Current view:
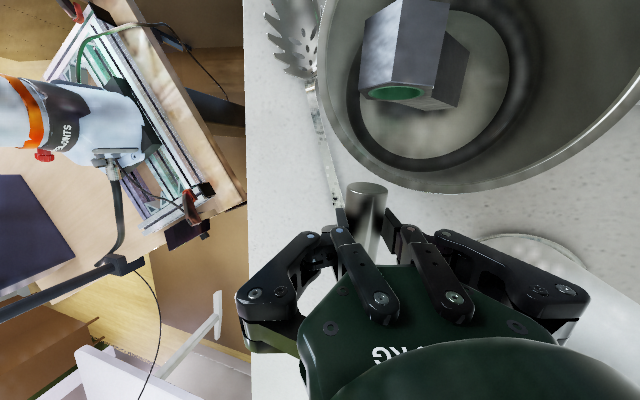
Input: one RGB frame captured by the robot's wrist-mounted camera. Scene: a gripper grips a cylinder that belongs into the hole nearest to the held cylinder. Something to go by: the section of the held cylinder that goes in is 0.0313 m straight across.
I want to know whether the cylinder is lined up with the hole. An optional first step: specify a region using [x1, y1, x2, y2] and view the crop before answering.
[210, 0, 540, 330]
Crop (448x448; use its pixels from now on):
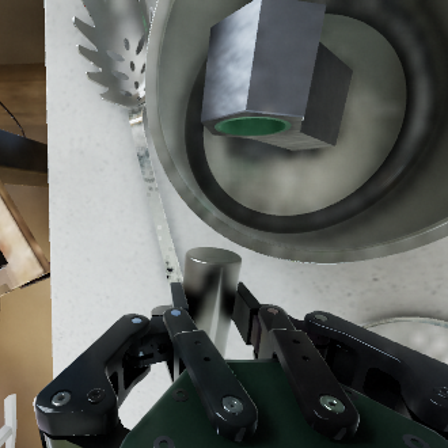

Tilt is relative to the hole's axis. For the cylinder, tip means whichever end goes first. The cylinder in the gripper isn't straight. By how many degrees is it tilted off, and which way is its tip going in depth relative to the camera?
7°, tip toward the camera

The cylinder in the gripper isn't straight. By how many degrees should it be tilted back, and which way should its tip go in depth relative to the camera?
7°, tip away from the camera

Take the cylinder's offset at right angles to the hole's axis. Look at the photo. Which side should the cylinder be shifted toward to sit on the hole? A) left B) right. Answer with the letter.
B

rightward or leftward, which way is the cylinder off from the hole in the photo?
leftward

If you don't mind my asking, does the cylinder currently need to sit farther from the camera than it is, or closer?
farther

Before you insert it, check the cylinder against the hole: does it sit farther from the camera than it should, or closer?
Closer

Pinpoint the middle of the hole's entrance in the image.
(251, 127)

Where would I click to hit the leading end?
(213, 254)

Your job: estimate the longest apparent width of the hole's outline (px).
67 px

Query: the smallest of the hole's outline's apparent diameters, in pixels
17 px

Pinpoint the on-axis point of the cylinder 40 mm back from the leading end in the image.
(205, 315)

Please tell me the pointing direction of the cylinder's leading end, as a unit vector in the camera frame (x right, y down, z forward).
[0.04, -0.93, -0.37]

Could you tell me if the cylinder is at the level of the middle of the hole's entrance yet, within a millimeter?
No

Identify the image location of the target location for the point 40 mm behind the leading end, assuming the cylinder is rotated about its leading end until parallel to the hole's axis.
(204, 319)

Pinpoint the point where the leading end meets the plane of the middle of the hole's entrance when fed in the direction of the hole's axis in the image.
(232, 114)

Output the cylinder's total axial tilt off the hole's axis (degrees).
7°
